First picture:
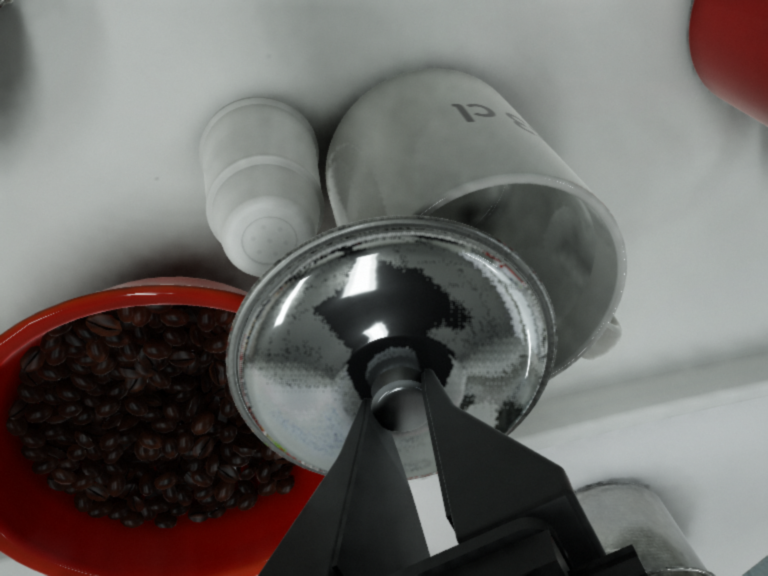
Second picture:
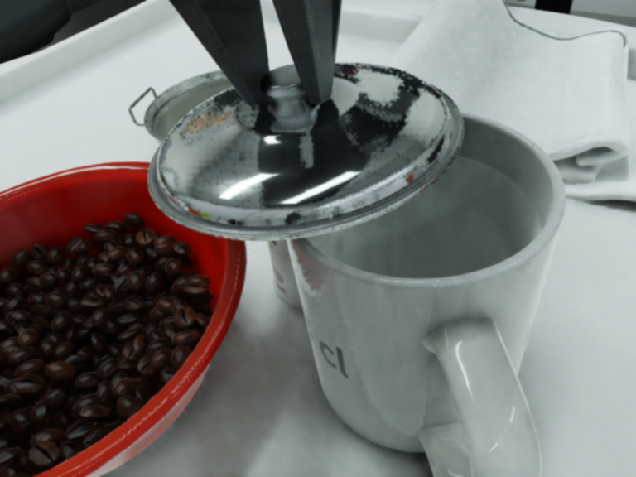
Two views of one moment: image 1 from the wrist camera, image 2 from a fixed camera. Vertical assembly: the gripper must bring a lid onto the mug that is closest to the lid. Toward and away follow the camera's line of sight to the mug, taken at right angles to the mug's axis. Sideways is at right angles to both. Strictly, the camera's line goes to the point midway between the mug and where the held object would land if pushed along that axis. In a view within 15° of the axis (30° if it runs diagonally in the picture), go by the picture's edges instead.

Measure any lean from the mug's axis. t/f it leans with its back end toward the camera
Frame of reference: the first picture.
true

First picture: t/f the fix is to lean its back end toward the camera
false

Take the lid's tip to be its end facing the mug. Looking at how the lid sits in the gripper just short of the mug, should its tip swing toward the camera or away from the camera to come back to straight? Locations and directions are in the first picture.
Its tip should swing 2° toward the camera.

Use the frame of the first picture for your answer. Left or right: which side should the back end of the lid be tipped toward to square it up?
Right

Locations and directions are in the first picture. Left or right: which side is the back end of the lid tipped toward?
Left

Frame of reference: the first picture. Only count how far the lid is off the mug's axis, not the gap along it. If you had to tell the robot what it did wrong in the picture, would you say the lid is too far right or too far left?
I'd say it's too far left.

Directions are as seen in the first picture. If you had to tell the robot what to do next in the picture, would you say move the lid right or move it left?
I'd say move it right.

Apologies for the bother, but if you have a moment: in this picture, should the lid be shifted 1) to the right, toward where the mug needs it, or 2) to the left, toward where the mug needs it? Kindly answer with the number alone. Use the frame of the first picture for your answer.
1
